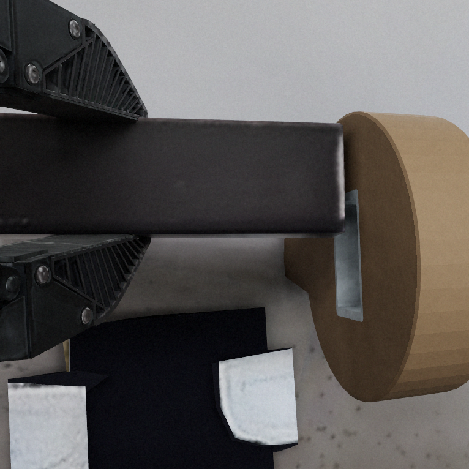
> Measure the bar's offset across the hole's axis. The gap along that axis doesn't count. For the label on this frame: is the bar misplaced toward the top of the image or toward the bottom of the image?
Top
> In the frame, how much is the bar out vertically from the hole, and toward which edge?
28.6 mm, toward the top edge
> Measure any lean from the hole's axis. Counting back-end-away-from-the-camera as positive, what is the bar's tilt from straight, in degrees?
10 degrees
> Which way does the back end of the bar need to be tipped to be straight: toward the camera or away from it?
The back end needs to be tipped toward the camera.
